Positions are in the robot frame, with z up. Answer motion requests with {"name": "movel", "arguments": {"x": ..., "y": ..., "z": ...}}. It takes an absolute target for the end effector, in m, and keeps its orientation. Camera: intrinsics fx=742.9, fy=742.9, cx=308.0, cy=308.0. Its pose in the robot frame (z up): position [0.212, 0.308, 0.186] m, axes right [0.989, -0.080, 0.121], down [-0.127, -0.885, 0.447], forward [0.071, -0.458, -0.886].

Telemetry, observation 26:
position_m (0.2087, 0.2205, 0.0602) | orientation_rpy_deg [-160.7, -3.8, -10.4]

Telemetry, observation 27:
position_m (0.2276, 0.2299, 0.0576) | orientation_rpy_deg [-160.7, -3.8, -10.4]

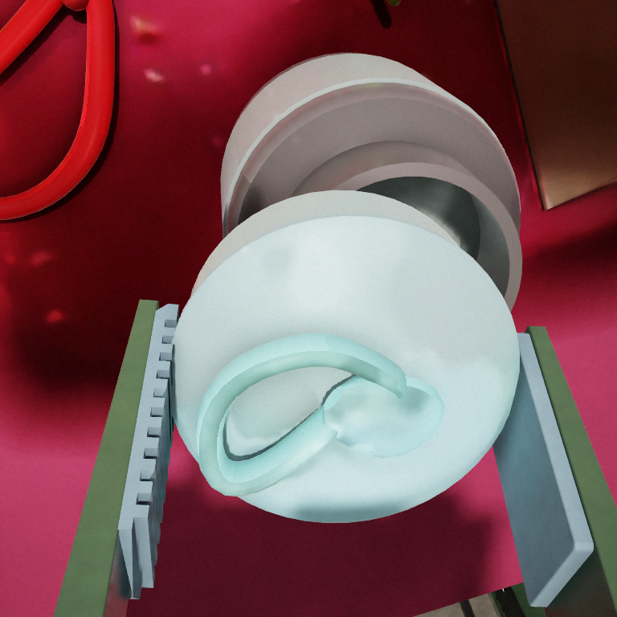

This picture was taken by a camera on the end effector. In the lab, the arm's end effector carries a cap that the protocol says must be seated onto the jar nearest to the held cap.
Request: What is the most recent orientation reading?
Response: [-160.7, -3.8, -10.4]
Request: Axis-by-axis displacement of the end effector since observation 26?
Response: (0.0189, 0.0094, -0.0026)
